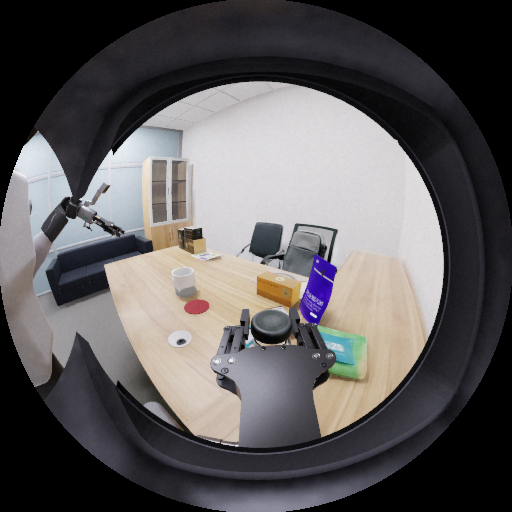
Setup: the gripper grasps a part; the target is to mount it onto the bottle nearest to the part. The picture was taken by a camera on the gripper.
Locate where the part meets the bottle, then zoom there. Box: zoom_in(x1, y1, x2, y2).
zoom_in(230, 280, 330, 380)
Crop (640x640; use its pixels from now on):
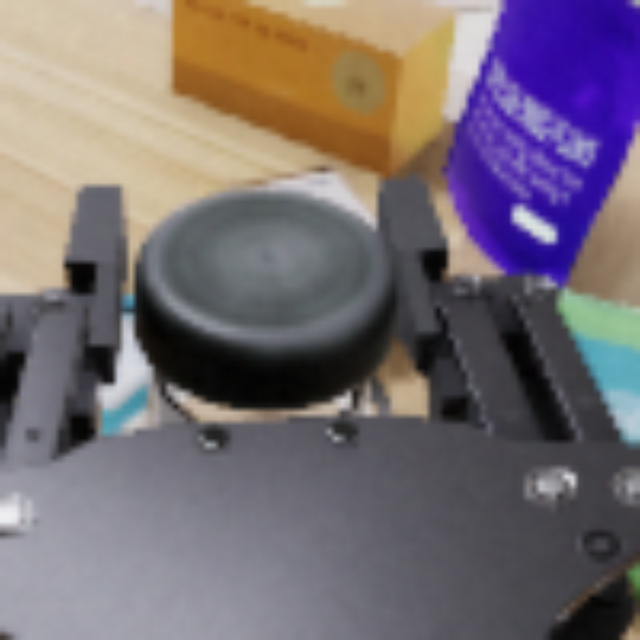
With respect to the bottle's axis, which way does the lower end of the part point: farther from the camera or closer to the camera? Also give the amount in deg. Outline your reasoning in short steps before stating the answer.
Lower end at (263, 318)
10 mm back along its center line: (267, 272)
If it were straight, that would be at (267, 271)
The difference has a component of 1.2 px closer to the camera
At about 4.1 px/mm, that's 1.2 / 4.1 = 0.3 mm
Its top leans asin(0.3 / 10) = 2° that way, so its lower end points farther from the camera
So: 2° farther
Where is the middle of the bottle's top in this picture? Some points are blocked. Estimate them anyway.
(261, 363)
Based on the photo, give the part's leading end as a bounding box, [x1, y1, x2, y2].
[130, 237, 395, 415]
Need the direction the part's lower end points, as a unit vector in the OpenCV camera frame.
[-0.01, 0.94, 0.34]
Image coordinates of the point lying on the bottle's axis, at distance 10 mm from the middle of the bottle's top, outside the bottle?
(265, 318)
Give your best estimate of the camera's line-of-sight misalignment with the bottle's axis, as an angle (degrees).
46
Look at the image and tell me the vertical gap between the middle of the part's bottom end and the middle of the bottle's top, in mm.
8.5
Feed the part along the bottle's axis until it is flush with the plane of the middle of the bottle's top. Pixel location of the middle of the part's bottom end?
(260, 356)
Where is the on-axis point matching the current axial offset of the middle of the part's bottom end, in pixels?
(265, 325)
